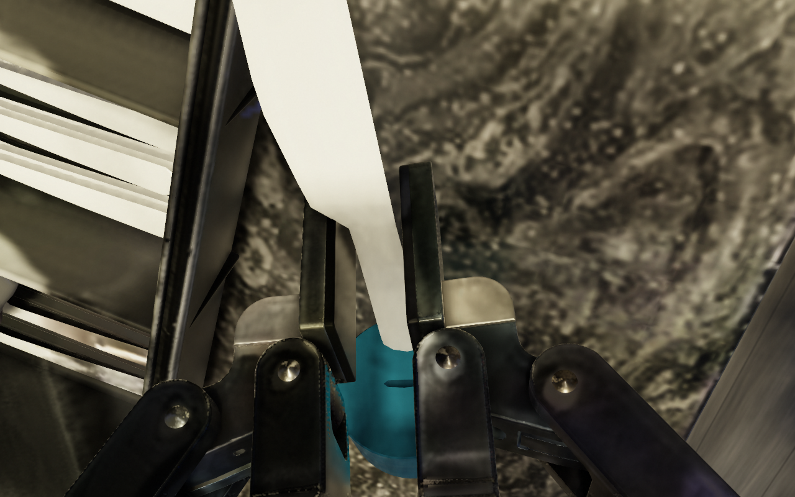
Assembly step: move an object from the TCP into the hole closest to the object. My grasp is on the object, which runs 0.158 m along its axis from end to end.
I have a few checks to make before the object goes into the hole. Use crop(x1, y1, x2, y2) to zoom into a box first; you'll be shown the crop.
crop(310, 260, 470, 420)
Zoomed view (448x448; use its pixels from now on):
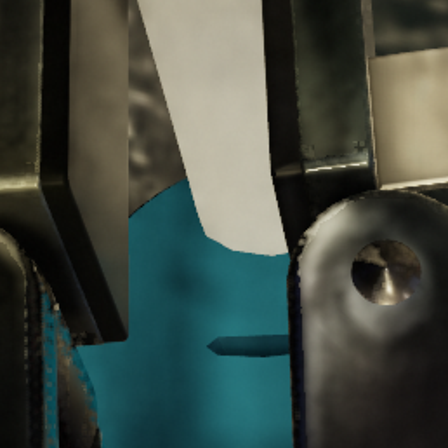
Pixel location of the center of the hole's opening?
[265, 346]
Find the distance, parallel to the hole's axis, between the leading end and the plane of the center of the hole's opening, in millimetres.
27.7 mm
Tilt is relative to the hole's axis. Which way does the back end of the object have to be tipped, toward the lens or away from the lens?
Away from the lens
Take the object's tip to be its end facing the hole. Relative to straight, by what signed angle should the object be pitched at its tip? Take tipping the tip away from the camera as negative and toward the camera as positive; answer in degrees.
+5°
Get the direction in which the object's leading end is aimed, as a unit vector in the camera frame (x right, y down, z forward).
[0.12, 0.42, 0.90]
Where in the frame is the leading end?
[273, 248]
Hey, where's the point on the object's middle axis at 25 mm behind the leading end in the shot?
[244, 167]
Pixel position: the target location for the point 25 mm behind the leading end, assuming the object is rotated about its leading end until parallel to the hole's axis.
[239, 146]
